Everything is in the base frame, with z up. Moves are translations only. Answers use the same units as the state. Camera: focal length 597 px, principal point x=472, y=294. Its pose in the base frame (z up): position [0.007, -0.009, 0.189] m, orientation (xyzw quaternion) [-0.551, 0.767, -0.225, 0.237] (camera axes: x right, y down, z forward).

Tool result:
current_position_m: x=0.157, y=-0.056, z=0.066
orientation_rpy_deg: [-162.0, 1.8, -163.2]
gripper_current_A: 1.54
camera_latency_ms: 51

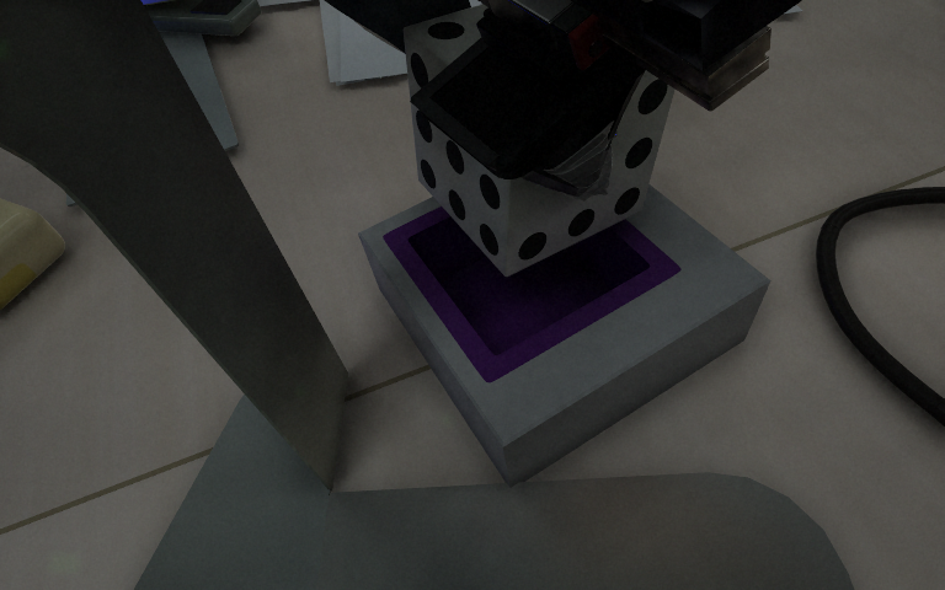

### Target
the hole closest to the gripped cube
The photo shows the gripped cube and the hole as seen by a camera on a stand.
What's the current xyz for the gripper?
x=0.157, y=-0.056, z=0.066
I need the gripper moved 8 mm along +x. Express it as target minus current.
x=0.008, y=0.000, z=0.000
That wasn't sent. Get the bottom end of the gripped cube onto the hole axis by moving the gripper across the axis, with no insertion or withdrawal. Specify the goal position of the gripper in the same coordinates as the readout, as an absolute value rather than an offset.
x=0.140, y=-0.048, z=0.066
